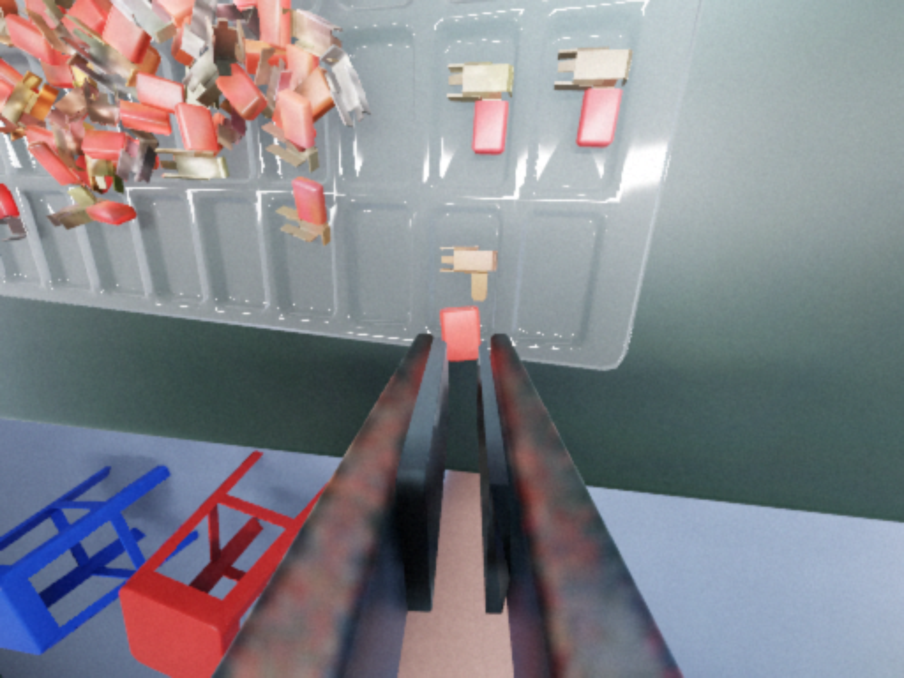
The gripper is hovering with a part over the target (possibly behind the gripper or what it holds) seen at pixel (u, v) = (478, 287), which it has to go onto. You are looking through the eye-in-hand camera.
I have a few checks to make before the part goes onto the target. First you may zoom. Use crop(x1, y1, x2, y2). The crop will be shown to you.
crop(390, 250, 570, 430)
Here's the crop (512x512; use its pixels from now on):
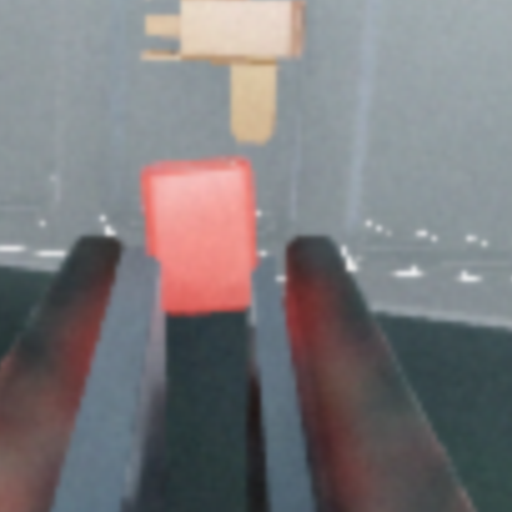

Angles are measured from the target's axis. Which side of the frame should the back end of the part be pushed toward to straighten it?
Left

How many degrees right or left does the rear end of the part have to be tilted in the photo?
10° left.

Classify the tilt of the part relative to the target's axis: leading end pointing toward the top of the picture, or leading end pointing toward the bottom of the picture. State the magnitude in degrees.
up, 2 degrees

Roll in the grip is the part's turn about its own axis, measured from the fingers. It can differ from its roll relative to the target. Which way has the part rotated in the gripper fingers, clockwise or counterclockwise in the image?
Counterclockwise

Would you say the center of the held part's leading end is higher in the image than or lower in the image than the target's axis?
lower

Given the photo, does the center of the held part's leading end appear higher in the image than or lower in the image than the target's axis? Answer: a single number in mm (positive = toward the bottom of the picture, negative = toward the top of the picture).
5.8
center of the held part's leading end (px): [202, 227]
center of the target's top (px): [252, 103]
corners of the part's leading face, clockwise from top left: [144, 160], [250, 153], [258, 291], [157, 297]
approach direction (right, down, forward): [0.22, -0.29, 0.93]
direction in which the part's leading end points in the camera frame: [0.05, -0.32, 0.94]
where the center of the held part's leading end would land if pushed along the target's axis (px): [250, 161]
